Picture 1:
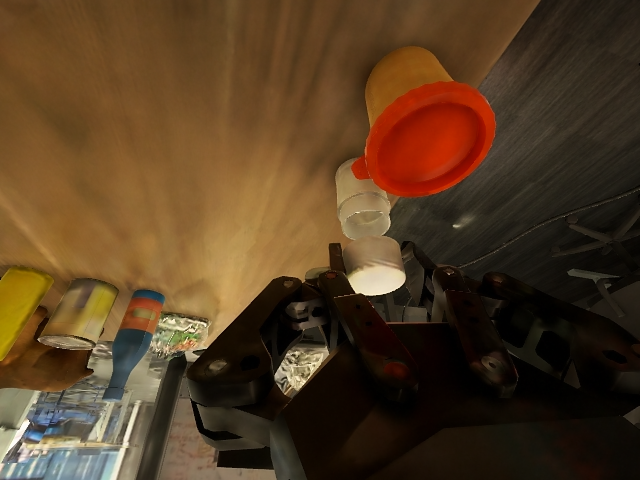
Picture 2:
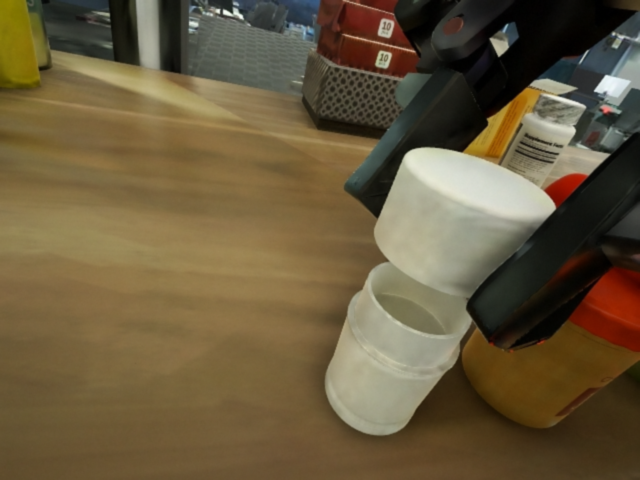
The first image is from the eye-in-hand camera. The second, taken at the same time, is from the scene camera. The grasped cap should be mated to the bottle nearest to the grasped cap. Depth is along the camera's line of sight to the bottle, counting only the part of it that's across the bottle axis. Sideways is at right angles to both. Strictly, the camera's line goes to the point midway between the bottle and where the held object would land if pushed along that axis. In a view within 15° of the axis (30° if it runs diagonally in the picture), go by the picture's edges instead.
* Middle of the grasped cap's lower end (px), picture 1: (370, 252)
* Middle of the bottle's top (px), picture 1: (366, 226)
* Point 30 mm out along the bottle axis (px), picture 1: (372, 269)
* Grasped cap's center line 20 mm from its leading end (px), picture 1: (375, 283)
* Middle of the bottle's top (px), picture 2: (419, 294)
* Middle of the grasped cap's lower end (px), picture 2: (439, 250)
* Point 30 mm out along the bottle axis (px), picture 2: (469, 200)
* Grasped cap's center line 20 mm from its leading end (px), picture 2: (479, 175)
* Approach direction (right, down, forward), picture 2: [-0.22, 0.81, 0.55]
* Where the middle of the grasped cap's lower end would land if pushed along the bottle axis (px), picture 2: (414, 299)
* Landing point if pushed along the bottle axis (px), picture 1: (367, 229)

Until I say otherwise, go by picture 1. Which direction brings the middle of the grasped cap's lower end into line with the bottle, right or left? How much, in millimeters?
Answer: 0 mm

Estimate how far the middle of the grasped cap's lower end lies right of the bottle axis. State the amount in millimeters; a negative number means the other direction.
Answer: 0

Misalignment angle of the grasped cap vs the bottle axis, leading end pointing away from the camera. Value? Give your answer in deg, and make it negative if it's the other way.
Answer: 0

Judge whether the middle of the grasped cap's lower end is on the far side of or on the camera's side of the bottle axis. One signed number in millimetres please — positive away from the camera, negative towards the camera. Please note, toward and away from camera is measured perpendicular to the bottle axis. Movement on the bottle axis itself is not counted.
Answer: +3

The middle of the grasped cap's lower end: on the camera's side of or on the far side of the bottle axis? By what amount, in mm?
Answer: Far side, 3 mm

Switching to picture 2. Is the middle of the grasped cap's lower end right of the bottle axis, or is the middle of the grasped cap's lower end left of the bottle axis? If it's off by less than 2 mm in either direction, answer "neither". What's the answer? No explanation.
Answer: neither

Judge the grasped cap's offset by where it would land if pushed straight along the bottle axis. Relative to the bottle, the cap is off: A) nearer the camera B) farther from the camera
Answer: A

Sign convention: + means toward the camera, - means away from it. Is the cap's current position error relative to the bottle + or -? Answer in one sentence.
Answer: The error is +.
